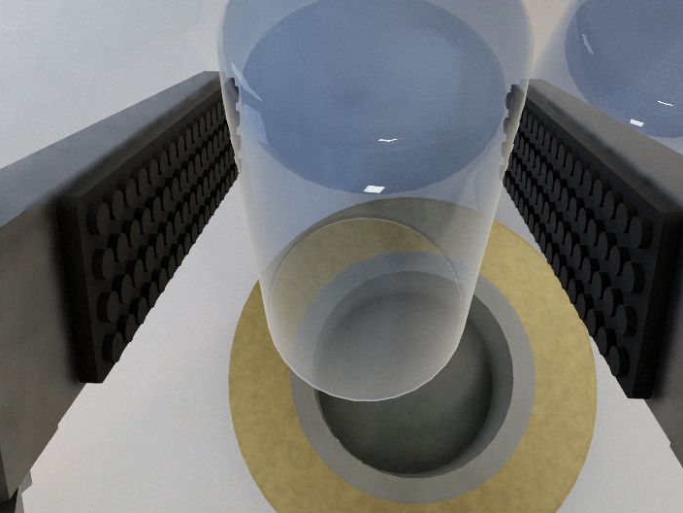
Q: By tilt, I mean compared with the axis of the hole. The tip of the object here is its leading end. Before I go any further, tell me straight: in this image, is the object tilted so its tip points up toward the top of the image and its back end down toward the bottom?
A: No
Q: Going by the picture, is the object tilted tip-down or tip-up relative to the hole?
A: tip-down
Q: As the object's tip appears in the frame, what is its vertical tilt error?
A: Tip tilted down
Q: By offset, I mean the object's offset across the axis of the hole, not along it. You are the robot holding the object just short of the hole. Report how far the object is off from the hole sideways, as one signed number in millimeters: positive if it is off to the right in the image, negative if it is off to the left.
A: -15.0 mm
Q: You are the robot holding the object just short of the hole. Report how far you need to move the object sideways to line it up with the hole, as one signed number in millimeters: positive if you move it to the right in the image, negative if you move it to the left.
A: +15.0 mm
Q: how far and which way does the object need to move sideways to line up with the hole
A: 15.0 mm right
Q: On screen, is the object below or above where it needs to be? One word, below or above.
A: above
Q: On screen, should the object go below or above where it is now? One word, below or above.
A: below
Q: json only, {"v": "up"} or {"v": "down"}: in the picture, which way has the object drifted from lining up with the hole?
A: {"v": "up"}
